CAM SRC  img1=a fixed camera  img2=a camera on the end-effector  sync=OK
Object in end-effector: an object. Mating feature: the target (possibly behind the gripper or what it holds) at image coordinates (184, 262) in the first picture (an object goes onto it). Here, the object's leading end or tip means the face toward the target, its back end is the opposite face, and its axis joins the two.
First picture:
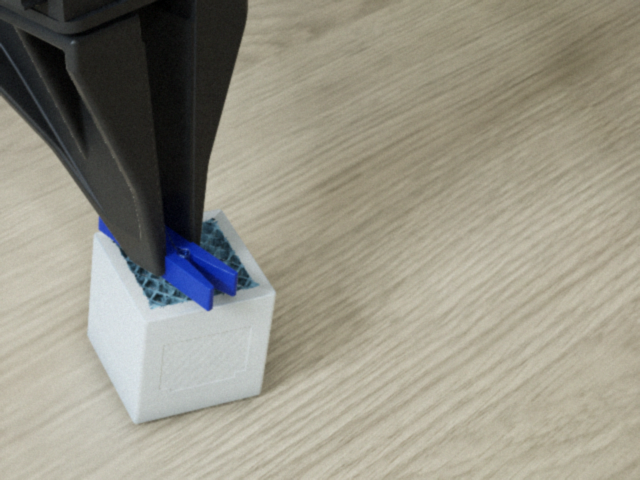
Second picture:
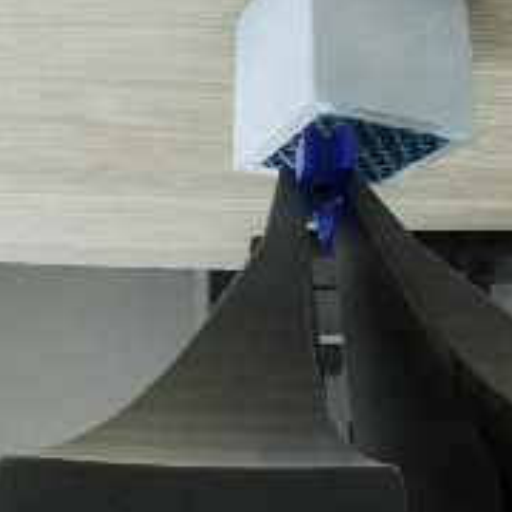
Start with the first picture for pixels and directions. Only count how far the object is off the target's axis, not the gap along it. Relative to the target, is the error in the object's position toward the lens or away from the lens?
Toward the lens
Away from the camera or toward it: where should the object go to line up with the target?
Away from it
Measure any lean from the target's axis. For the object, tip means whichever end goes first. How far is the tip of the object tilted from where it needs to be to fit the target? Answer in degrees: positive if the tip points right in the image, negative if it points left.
+2.1°
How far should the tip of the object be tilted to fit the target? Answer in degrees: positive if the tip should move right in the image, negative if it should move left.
-2.1°
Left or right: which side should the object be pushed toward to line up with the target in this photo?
right
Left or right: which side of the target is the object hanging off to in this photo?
left
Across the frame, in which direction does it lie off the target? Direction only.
left
